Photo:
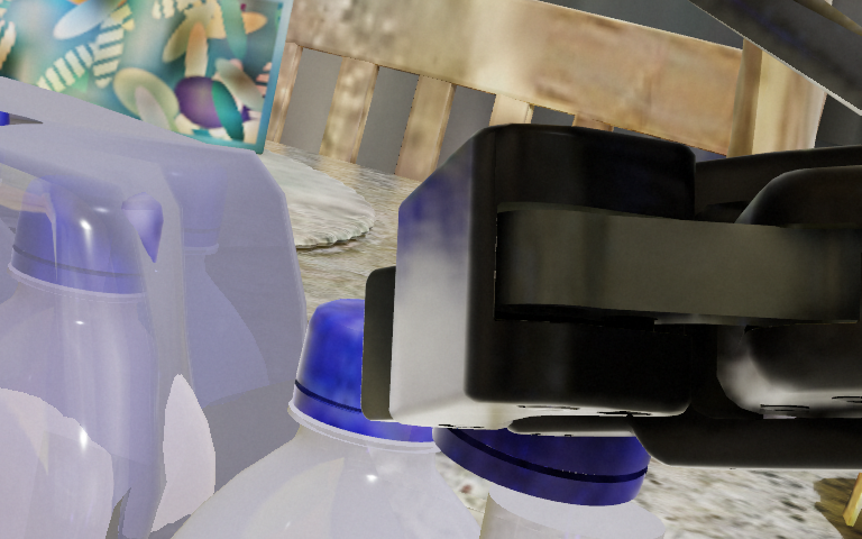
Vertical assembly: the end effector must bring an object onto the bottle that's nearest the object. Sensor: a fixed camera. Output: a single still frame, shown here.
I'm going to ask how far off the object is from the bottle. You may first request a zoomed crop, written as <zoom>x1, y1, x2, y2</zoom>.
<zoom>220, 99, 660, 539</zoom>
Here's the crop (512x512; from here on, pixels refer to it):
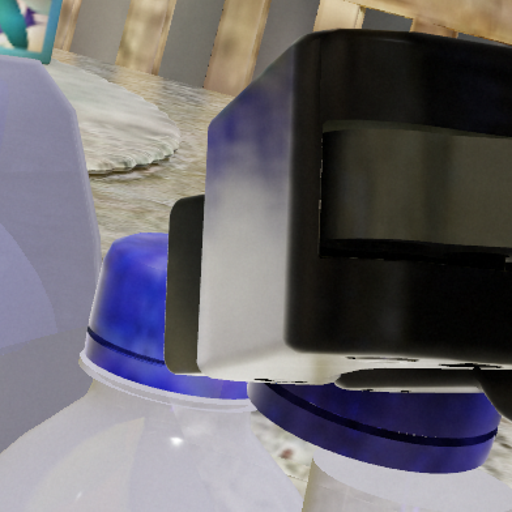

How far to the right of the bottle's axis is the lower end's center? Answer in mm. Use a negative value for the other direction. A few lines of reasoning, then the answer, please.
Lower end at x=367, y=420, bottle at x=415, y=476
Gap along the axis ≈ 6.8 mm
Pushed straight on, it lands at x=355, y=473
Its miss has a component of 59.5 px to the left
Scale that way ≈ 8.13 px/mm
Offset = 59.5 / 8.13 = 7.3 mm
=> -7.3

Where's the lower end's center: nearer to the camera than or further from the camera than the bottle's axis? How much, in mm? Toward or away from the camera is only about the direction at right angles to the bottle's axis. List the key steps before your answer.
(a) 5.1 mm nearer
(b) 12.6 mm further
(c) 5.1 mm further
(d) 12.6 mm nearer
Lower end at x=367, y=420, bottle at x=415, y=476
Gap along the axis ≈ 6.8 mm
Pushed straight on, it lands at x=355, y=473
Its miss has a component of 10.9 px nearer to the camera
Scale that way ≈ 2.13 px/mm
Offset = 10.9 / 2.13 = 5.1 mm
=> a

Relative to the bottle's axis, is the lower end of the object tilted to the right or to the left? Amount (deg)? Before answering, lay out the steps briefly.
Lower end at x=367, y=420
10 mm back along its center line: x=389, y=345
If it were straight, that would be at x=385, y=342
The difference has a component of 5.0 px to the right
At about 8.27 px/mm, that's 5.0 / 8.27 = 0.6 mm
Its tail end leans asin(0.6 / 10) = 3° that way, so its lower end points to the left
=> left, 3°

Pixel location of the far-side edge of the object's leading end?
x=378, y=382

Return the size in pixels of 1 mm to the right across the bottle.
8.1

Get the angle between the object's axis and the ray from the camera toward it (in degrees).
71°

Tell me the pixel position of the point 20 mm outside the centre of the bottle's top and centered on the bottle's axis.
x=451, y=322

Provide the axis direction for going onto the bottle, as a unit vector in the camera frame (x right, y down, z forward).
[-0.21, 0.96, 0.17]
